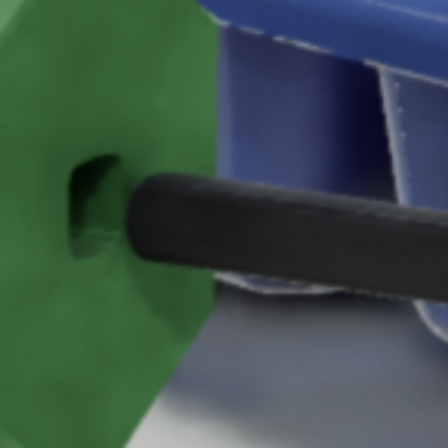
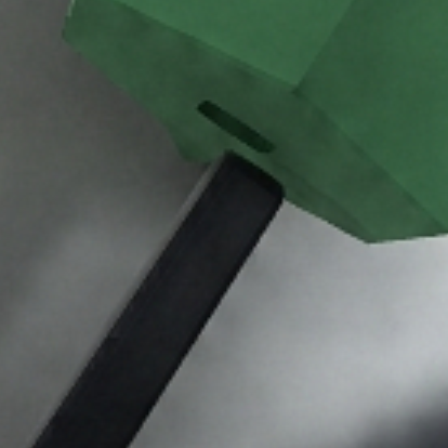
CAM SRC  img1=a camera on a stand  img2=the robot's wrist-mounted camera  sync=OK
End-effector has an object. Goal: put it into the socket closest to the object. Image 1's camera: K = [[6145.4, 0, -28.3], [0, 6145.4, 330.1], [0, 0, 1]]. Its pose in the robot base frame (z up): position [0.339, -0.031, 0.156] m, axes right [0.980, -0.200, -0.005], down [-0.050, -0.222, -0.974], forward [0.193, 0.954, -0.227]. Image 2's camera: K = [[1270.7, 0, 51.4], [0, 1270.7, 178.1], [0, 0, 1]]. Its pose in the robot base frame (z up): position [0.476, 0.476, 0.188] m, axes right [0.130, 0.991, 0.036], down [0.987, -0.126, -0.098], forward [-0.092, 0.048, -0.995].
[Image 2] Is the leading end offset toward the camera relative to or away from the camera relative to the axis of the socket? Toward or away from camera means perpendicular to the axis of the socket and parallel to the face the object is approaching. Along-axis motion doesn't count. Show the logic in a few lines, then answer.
Image 2: leading end at (257, 166), socket at (235, 128)
Image 1: leading end at (141, 212), socket at (95, 206)
Let g be the gap along the axis, d the offset away from image 2's camera, and s the offset to the right in image 2
s ≈ 4.6 mm
In image 2 it looks 2.5 mm out along the axis: 0.98 g + 0.21 d = 2.5
In image 1 it looks 0.1 mm across the axis (down is positive): 0.95 d - 0.32 s = 0.1
Solving: g = 2.2 mm, d = 1.7 mm
=> away
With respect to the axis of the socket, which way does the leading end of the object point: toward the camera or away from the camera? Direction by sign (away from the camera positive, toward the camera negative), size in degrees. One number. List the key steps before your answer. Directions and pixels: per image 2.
If it were straight, the object would be seen about 79° from end-on
It's seen about 81° from end-on
Its back end leans 81 - 79 = 2° away from the camera, so its leading end points toward the camera
=> -2
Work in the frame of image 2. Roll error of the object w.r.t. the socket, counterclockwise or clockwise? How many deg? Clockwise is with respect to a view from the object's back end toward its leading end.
clockwise, 6°
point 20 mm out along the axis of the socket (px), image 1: (291, 228)
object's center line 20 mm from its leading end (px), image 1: (336, 243)
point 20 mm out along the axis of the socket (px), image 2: (143, 268)
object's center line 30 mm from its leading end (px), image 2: (118, 377)
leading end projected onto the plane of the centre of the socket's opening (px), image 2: (267, 151)
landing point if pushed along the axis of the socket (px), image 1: (120, 210)
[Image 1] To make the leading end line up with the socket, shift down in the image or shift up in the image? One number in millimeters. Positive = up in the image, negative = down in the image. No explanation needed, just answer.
0.1
